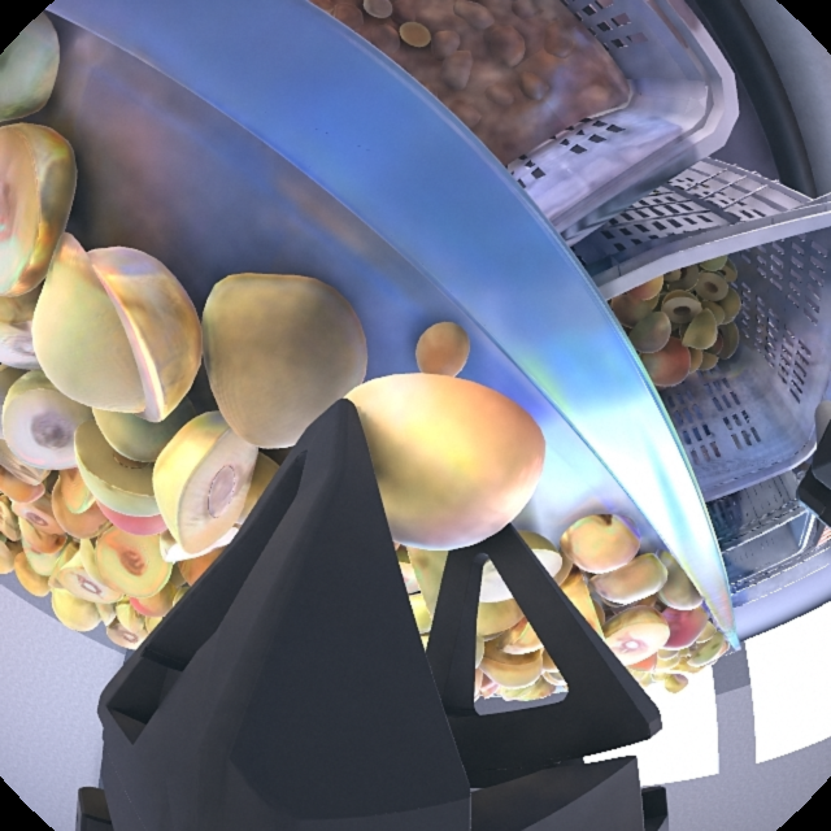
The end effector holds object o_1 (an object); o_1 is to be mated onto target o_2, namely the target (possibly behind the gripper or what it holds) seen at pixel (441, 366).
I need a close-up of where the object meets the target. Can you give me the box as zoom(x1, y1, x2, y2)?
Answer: zoom(220, 270, 590, 640)
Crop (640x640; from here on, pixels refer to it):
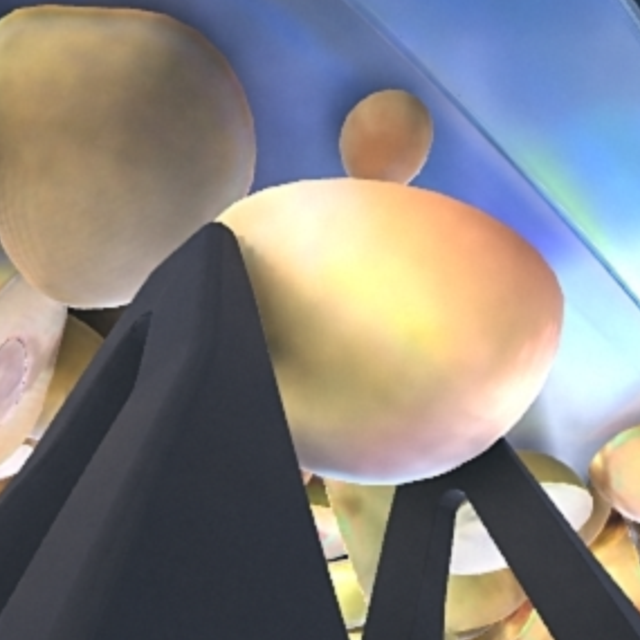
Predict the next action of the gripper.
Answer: Tilt the object's rear end 5° to the right and 6° nearer to the camera, pivoting on its leading end. Then push it straight on.
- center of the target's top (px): [384, 166]
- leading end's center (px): [374, 309]
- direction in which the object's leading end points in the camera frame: [0.17, -0.78, 0.61]
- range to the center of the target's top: 12.3 cm
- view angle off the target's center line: 39°
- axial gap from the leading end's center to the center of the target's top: 34.1 mm
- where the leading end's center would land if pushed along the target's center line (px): [383, 166]
